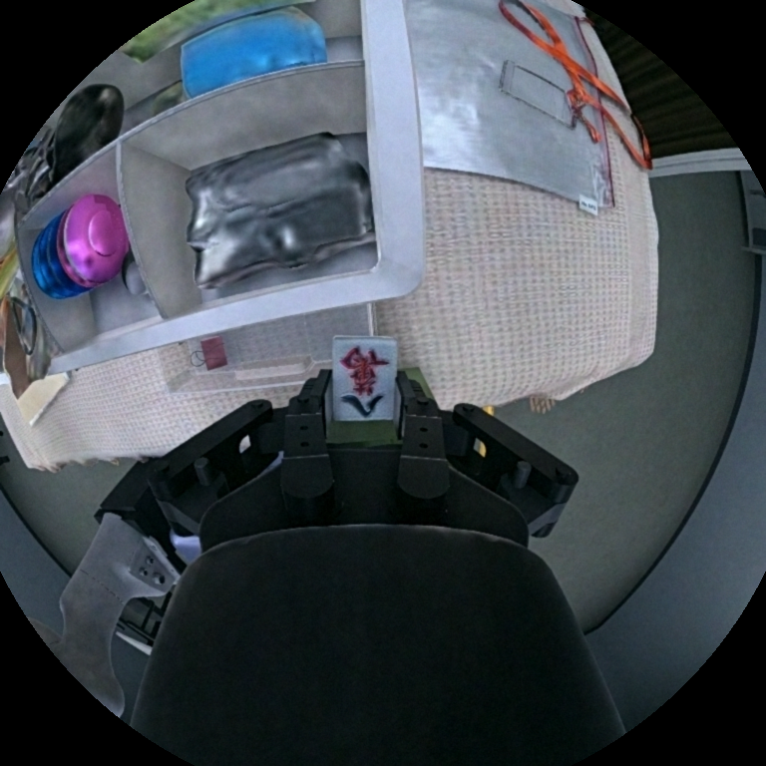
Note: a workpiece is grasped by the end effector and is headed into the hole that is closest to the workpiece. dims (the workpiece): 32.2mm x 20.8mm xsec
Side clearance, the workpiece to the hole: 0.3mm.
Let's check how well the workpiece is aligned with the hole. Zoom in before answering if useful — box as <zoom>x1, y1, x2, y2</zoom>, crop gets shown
<zoom>290, 300, 490, 500</zoom>
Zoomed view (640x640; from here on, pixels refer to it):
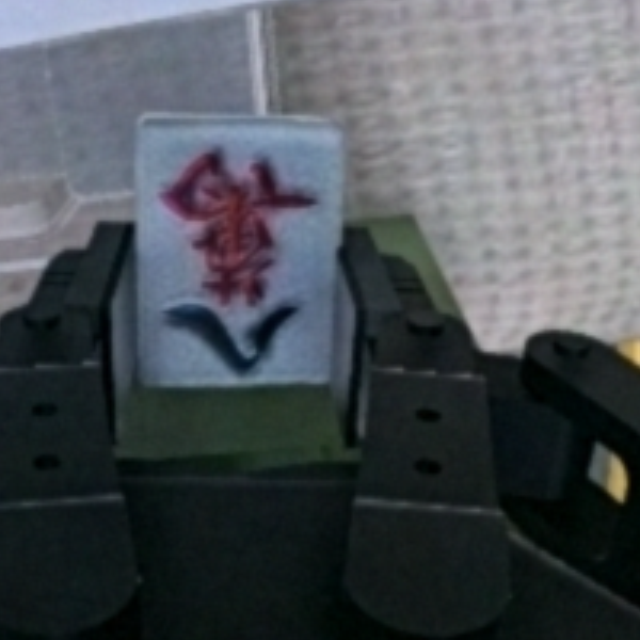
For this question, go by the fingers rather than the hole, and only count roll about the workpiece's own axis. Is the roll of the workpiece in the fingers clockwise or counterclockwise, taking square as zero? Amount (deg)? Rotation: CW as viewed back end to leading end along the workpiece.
6 degrees counterclockwise
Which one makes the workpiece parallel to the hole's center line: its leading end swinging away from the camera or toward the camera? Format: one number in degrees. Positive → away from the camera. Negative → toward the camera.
11
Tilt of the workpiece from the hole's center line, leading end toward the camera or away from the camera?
toward
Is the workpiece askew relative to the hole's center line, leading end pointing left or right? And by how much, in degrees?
8 degrees left
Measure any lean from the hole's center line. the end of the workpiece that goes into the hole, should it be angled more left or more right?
right
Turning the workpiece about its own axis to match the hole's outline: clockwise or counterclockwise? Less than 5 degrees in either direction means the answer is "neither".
clockwise
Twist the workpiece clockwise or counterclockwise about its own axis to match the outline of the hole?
clockwise
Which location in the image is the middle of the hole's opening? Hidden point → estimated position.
(245, 484)
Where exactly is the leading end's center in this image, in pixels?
(231, 369)
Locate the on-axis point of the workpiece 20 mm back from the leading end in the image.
(233, 252)
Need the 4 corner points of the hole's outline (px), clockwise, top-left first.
(159, 458), (330, 443), (340, 511), (151, 527)
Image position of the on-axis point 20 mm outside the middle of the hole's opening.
(233, 390)
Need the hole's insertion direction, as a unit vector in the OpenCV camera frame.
[0.07, 0.92, 0.39]
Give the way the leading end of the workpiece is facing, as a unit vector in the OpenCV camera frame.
[-0.03, 0.98, 0.19]
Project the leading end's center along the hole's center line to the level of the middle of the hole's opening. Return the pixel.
(245, 484)
